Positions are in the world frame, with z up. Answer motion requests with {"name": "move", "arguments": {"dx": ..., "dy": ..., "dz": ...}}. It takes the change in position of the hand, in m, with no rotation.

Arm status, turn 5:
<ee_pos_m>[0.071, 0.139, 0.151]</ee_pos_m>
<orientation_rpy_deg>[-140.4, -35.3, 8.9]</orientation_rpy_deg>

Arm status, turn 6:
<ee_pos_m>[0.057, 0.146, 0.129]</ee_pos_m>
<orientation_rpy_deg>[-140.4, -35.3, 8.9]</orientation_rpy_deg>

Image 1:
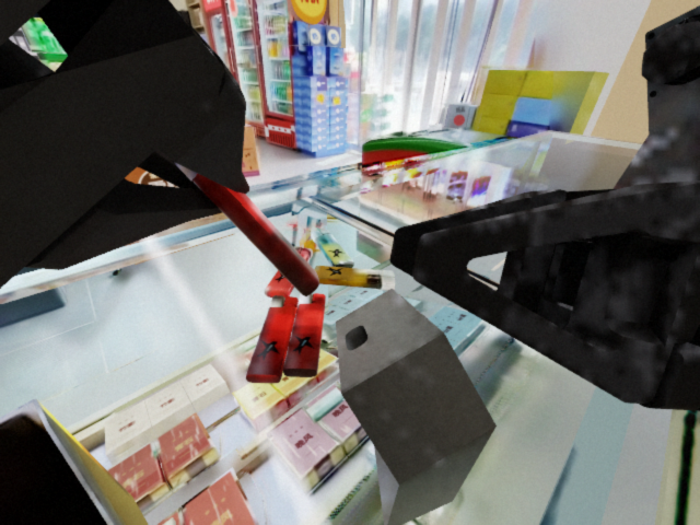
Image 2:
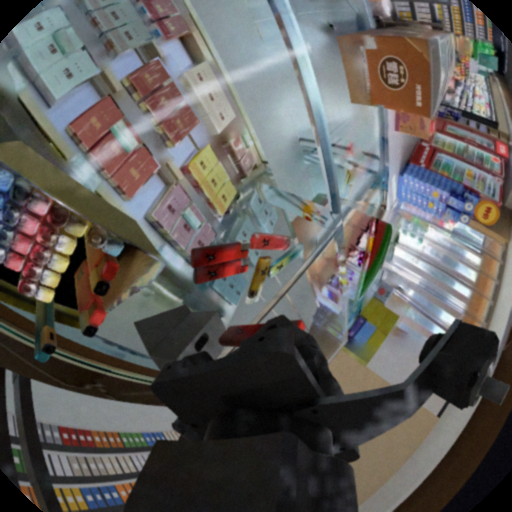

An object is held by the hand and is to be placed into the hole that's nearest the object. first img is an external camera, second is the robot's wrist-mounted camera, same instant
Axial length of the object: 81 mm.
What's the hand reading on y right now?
0.146
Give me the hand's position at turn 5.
[0.071, 0.139, 0.151]
